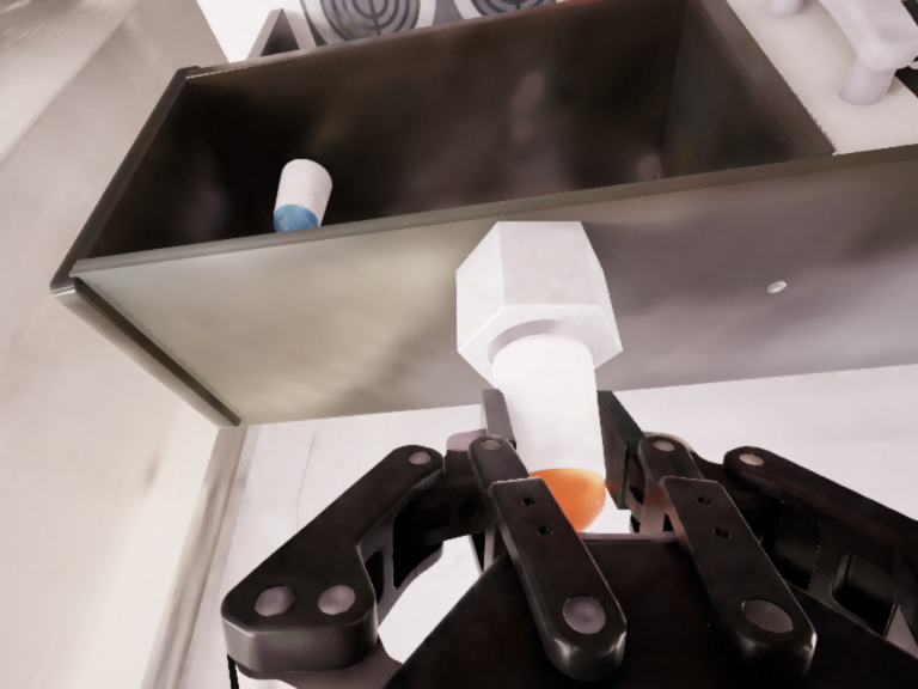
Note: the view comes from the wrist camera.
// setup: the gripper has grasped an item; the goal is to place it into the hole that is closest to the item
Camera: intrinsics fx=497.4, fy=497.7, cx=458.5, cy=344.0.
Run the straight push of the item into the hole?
No. Shift the item 7.0 mm farther from the camera. Then slide it straight in.
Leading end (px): [540, 358]
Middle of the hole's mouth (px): [540, 351]
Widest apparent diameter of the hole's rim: 107 px
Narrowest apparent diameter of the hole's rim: 59 px
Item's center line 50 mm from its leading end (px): [558, 499]
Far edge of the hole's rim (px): [543, 378]
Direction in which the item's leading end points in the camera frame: [-0.01, -0.83, 0.56]
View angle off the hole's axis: 56.4 degrees
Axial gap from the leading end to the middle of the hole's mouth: 7.4 mm
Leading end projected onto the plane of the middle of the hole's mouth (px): [538, 341]
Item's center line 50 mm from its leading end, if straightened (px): [558, 497]
